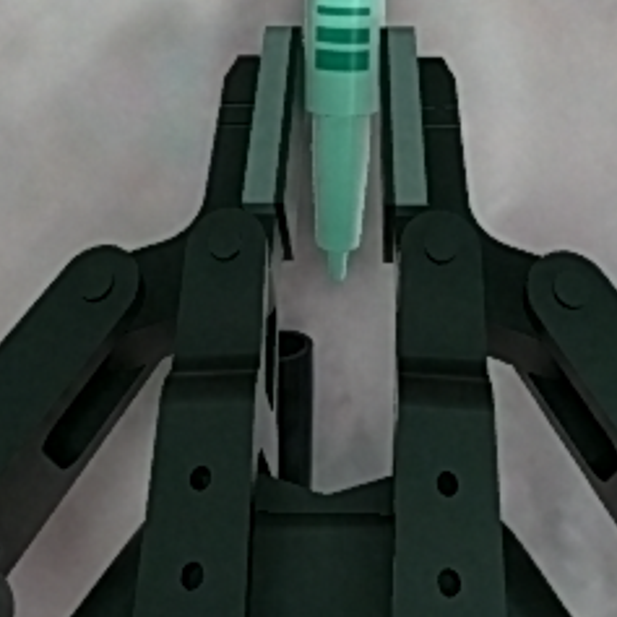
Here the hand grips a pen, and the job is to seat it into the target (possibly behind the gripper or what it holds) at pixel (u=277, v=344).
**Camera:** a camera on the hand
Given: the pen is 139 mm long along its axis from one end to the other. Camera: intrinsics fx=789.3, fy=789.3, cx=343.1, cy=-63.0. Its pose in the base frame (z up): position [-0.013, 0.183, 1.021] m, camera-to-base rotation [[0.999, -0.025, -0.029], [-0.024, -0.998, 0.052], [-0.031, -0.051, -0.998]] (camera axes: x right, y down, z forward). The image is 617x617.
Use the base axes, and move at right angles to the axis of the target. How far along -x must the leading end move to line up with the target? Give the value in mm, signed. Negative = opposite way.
14.1
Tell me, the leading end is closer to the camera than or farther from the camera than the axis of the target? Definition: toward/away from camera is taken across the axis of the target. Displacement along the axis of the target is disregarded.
Closer
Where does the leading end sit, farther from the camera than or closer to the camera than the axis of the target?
Closer
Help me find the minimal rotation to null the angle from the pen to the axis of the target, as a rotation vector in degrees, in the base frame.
[-6, 0, 3]
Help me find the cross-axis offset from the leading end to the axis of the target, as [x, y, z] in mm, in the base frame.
[-14.1, 0.0, -11.3]
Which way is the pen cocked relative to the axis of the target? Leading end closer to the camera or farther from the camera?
Farther
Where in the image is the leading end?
(336, 279)
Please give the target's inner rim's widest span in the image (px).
55
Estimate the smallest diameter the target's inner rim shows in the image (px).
25
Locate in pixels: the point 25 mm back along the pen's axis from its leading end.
(340, 162)
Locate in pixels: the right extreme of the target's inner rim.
(305, 343)
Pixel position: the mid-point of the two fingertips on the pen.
(341, 83)
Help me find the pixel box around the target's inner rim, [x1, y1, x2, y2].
[250, 332, 304, 358]
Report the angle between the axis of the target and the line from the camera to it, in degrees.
66
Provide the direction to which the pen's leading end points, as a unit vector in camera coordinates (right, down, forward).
[-0.03, 1.00, 0.05]
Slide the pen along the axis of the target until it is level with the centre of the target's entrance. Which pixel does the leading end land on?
(338, 369)
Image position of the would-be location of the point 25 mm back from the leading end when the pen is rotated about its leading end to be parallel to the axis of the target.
(334, 159)
